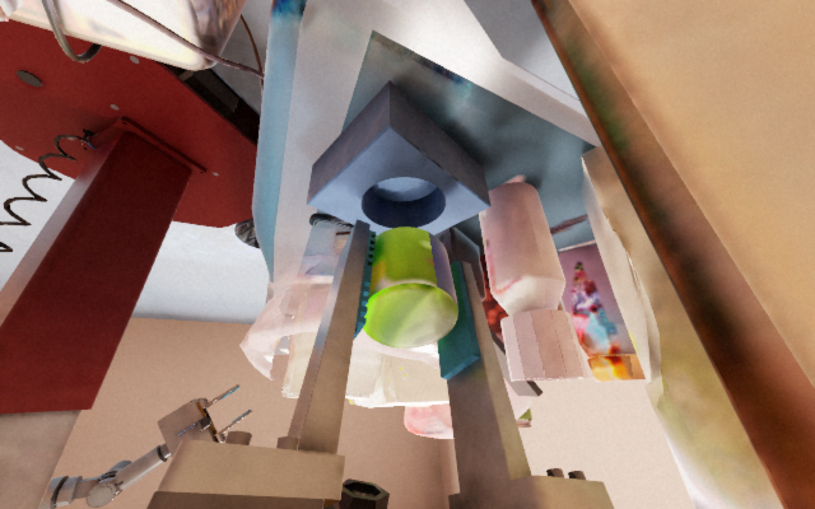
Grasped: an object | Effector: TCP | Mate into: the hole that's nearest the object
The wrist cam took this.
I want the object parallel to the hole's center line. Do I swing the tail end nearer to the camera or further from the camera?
further
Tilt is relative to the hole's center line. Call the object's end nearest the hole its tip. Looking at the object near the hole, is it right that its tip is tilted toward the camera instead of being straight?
No
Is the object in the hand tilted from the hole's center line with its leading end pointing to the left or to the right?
left
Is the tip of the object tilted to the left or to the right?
The tip is tilted to the left.
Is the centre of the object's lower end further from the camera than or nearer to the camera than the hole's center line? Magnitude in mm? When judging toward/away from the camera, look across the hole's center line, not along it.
1.0 mm further
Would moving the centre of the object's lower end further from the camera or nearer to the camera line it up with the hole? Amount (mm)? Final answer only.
1.0 mm nearer
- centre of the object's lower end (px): (404, 263)
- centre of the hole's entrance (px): (403, 206)
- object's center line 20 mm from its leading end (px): (407, 293)
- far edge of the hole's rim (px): (404, 229)
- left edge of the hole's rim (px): (361, 207)
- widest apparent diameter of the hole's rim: 85 px
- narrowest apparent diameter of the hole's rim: 52 px
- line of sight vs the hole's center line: 53°
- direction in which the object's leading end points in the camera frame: [-0.06, -0.59, 0.80]
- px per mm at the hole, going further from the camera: 1.2
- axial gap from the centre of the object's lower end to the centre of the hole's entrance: 31.9 mm
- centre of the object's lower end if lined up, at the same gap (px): (405, 262)
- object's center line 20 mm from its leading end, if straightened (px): (405, 304)
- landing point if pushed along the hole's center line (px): (403, 207)
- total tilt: 27°
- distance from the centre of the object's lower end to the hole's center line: 1.1 mm
